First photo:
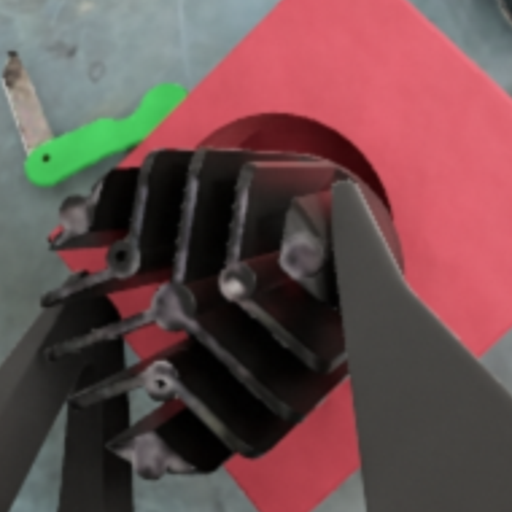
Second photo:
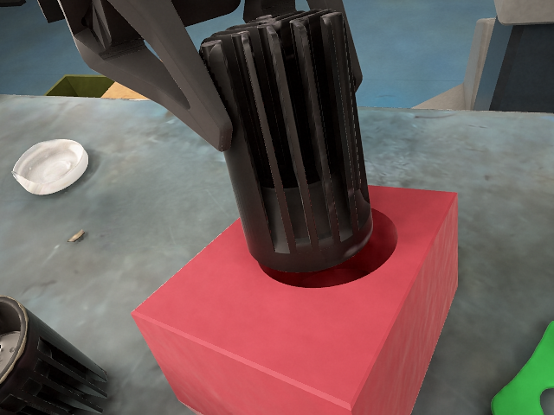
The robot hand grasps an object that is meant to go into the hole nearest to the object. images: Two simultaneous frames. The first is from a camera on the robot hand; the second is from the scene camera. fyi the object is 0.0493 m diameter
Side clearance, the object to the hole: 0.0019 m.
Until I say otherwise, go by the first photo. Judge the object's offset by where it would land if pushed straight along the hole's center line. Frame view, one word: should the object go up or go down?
up
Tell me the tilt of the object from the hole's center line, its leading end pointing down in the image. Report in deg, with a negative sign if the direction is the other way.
3
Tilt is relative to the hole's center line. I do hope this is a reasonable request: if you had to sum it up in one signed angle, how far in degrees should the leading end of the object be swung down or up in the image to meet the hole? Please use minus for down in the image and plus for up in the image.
+3°
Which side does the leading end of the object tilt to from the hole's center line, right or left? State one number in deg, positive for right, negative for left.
1
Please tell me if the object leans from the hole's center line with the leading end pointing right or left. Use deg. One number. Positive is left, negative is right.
-1
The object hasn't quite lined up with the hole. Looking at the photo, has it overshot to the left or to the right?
It has overshot to the right.
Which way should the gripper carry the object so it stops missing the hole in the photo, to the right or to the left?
It should carry it to the left.
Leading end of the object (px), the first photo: (290, 266)
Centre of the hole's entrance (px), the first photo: (274, 231)
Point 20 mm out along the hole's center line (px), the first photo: (252, 240)
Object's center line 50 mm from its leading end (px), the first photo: (225, 288)
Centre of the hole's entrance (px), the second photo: (324, 239)
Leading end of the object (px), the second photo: (308, 229)
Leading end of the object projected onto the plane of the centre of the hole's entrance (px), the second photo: (309, 233)
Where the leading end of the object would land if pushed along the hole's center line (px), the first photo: (292, 265)
